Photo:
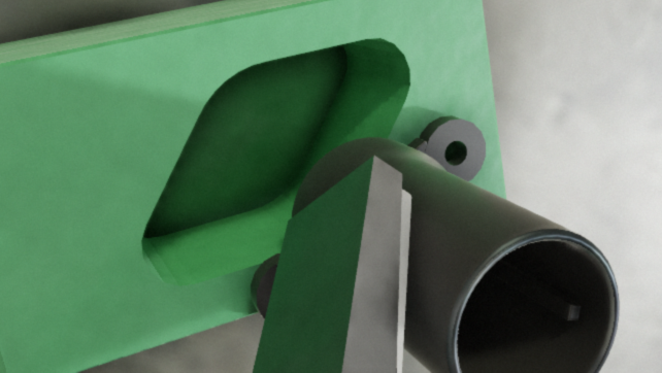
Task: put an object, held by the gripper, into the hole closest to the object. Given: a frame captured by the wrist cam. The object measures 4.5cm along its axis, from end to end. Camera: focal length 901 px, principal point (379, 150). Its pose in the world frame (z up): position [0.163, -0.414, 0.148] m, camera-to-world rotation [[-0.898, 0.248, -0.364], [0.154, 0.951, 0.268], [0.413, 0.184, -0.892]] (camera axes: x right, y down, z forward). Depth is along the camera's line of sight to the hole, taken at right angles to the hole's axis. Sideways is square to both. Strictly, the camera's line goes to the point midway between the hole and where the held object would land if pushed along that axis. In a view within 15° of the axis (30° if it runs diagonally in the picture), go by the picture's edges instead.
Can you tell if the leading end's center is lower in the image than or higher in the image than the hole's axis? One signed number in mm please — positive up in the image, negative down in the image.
-1
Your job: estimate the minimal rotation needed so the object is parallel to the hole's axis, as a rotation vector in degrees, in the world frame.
[1, 0, 0]
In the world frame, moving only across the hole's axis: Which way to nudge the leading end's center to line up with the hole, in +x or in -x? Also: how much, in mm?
11 mm +x
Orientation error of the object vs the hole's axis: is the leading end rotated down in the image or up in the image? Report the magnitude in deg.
1° up
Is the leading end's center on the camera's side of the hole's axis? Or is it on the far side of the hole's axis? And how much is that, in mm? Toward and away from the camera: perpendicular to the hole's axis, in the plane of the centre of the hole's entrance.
16 mm to the far side
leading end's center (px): (367, 216)
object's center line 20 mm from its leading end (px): (429, 256)
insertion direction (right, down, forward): [-0.41, -0.18, 0.89]
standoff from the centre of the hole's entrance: 1 mm
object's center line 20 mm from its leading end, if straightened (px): (430, 254)
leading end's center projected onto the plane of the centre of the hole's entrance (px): (364, 213)
